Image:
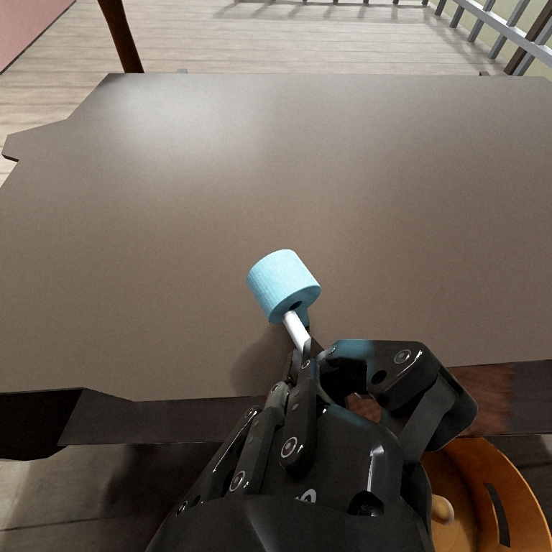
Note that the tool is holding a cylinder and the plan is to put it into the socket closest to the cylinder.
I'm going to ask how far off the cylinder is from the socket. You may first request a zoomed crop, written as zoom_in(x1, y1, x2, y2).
zoom_in(240, 270, 340, 370)
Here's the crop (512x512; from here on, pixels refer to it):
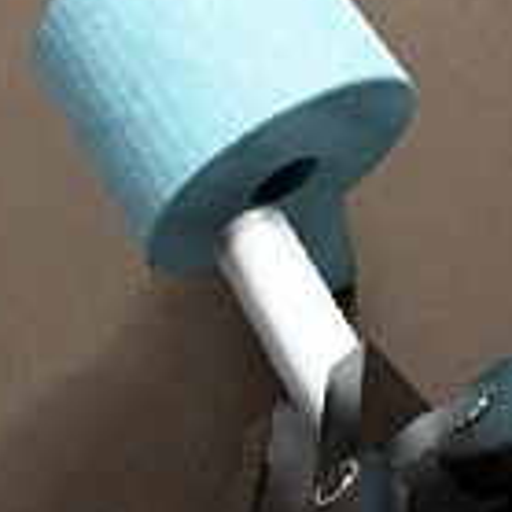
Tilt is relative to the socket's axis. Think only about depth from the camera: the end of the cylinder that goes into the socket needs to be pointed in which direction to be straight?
Toward the camera
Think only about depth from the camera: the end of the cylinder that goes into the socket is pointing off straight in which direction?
Away from the camera
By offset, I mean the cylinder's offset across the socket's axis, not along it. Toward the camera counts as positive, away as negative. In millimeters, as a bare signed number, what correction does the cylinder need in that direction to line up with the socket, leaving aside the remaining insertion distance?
-8.0
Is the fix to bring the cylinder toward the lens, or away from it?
Away from the lens, 8.0 mm.
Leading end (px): (247, 232)
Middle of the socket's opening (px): (284, 180)
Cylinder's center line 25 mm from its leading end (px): (323, 366)
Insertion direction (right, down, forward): [-0.50, -0.74, 0.45]
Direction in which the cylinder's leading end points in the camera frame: [-0.40, -0.68, 0.62]
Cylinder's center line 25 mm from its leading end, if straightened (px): (336, 371)
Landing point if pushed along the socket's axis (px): (226, 199)
